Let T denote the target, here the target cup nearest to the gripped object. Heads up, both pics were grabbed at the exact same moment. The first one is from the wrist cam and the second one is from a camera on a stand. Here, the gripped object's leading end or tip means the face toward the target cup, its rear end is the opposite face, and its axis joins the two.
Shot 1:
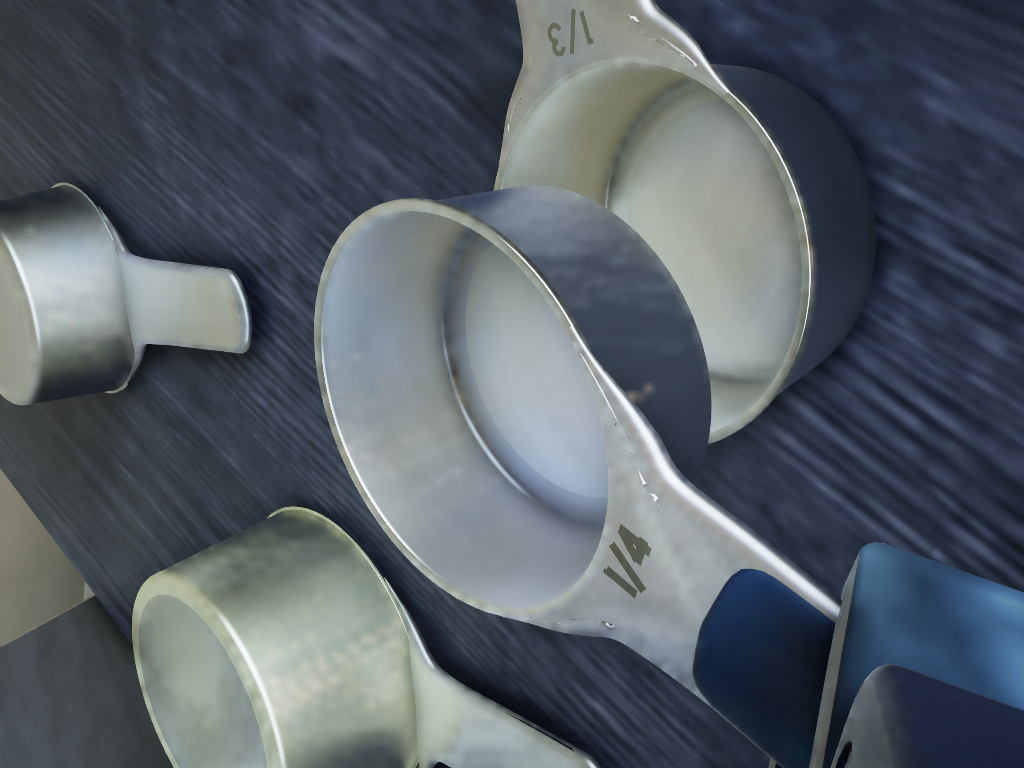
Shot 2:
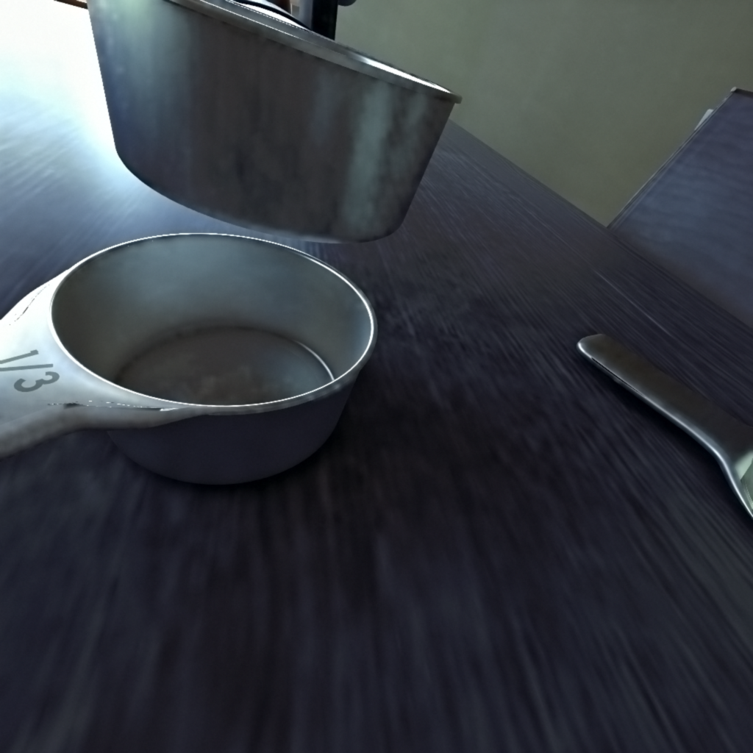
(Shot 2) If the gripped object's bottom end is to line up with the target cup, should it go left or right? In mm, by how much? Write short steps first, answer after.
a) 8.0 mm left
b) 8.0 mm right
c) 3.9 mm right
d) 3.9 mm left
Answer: Leading end at [275, 184], target cup at [232, 299]
Gap along the axis ≈ 22.6 mm
Pushed straight in, it lands at [269, 281]
Its miss has a component of 36.1 px right
Scale that way ≈ 4.54 px/mm
Offset = 36.1 / 4.54 = 8.0 mm
=> a
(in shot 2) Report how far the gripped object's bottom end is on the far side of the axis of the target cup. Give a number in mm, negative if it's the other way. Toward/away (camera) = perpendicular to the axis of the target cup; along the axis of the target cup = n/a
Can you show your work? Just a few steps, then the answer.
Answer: Shot 2: leading end at [275, 184], target cup at [232, 299]
Shot 1: leading end at [568, 362], target cup at [631, 259]
Let g be the gap along the axis, d the offset away from shot 2's camera, and s the offset to the right in shot 2
s ≈ 7.9 mm
In shot 2 it looks 23.9 mm out along the axis: 0.84 g + 0.54 d - 0.03 s = 23.9
In shot 1 it looks 13.4 mm out along the axis: 0.64 g - 0.56 d + 0.52 s = 13.4
Solving: g = 22.7 mm, d = 9.4 mm
=> 9.4
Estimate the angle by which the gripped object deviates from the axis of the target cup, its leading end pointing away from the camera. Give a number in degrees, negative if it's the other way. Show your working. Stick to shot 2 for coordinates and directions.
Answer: If it were straight, the gripped object would be seen about 72° from end-on
It's seen about 73° from end-on
Its rear end leans 73 - 72 = 1° away from the camera, so its leading end points toward the camera
=> -1
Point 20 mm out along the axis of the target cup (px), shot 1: [550, 283]
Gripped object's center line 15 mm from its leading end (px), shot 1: [497, 394]
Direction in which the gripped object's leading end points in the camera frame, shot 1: [0.70, -0.31, 0.64]
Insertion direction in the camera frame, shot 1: [0.69, -0.25, 0.67]
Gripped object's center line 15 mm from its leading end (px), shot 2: [285, 99]
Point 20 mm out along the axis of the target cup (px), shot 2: [231, 208]
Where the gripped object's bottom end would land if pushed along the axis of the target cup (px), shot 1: [658, 329]
